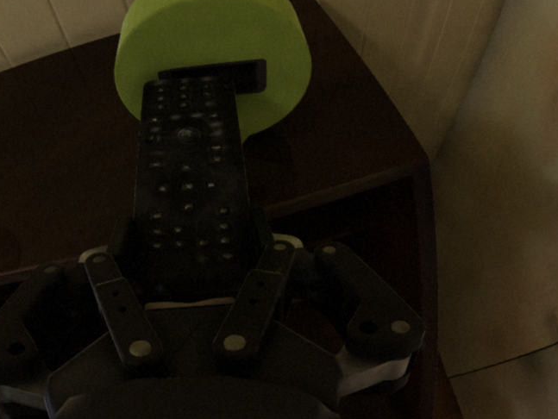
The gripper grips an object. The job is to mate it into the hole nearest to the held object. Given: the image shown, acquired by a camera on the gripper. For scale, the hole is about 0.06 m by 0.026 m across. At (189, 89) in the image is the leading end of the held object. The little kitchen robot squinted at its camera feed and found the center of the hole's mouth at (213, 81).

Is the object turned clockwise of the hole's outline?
Yes.
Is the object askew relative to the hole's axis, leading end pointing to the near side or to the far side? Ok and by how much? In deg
Far side, 1 degree
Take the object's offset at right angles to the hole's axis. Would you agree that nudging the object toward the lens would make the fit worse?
No
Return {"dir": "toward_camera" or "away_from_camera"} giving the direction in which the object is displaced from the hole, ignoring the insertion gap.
{"dir": "away_from_camera"}
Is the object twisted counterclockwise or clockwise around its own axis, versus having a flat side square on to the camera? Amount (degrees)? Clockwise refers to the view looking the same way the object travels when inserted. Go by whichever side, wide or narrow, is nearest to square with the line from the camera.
Counterclockwise, 3 degrees
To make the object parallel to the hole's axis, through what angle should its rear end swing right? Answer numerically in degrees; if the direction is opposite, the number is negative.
0
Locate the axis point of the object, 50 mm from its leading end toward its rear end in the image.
(190, 147)
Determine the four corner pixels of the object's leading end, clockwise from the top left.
(146, 79), (229, 74), (229, 98), (151, 103)
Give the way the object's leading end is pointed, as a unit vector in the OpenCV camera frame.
[-0.05, -0.80, 0.60]
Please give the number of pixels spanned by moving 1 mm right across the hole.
1.5
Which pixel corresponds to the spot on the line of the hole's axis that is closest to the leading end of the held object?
(214, 85)
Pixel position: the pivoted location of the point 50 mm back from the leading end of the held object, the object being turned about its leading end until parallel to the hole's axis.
(190, 149)
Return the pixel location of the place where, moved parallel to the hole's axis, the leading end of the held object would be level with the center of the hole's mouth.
(189, 85)
